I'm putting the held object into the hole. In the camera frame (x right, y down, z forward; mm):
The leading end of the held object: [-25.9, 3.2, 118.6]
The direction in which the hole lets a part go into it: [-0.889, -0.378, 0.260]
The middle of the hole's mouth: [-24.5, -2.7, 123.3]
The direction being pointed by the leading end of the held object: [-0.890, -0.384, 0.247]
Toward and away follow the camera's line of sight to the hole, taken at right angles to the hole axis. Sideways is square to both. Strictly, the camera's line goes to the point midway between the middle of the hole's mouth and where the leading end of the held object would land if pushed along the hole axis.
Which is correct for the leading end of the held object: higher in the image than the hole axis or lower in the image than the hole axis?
Lower
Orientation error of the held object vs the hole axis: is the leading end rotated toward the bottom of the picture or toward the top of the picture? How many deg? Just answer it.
0°
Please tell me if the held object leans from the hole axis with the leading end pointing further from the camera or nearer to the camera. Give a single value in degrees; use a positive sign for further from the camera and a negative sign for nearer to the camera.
-1
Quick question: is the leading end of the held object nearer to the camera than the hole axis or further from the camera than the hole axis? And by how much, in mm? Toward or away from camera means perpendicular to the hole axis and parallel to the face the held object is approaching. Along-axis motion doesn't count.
Nearer, 4 mm
